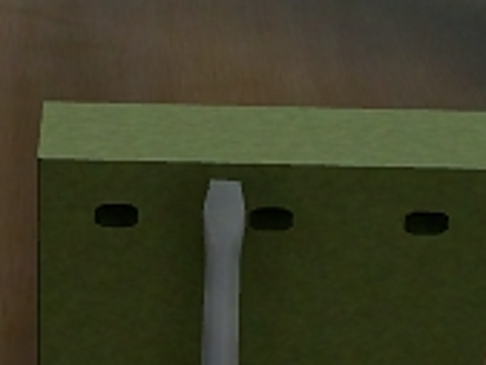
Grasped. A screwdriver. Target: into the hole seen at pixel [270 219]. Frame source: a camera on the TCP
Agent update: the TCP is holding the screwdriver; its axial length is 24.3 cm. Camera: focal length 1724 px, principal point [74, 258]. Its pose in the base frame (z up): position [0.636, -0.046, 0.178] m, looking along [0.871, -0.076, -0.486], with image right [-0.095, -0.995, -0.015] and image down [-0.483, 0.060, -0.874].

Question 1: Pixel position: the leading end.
[225, 182]

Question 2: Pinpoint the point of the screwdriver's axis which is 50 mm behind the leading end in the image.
[218, 356]

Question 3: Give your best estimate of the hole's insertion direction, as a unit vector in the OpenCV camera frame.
[0.03, -0.49, 0.87]

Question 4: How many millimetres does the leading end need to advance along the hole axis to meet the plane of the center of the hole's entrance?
5 mm

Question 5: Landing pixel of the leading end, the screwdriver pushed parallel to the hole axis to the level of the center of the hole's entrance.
[223, 169]

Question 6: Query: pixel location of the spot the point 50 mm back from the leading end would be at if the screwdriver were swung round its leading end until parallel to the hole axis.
[243, 353]

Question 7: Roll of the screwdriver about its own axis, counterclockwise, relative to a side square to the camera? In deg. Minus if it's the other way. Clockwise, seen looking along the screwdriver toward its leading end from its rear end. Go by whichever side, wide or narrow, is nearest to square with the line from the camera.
-3

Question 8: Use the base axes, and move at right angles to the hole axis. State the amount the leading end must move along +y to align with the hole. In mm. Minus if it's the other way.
-8

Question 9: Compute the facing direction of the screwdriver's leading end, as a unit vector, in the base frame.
[0.98, -0.19, 0.01]

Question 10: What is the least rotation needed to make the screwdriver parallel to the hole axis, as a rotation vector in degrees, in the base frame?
[0, 1, 4]

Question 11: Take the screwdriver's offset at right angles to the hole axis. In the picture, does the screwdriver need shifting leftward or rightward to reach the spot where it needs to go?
It needs shifting rightward.

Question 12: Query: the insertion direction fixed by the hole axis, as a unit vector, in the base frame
[0.99, -0.12, 0.00]

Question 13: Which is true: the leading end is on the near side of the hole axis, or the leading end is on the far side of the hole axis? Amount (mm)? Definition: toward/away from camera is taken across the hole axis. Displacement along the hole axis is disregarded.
Near side, 10 mm

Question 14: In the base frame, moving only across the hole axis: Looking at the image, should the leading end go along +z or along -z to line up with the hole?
-z

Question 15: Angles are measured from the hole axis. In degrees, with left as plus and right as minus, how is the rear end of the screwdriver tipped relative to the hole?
+4°

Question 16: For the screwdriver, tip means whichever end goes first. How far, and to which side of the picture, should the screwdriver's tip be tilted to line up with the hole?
4° to the left
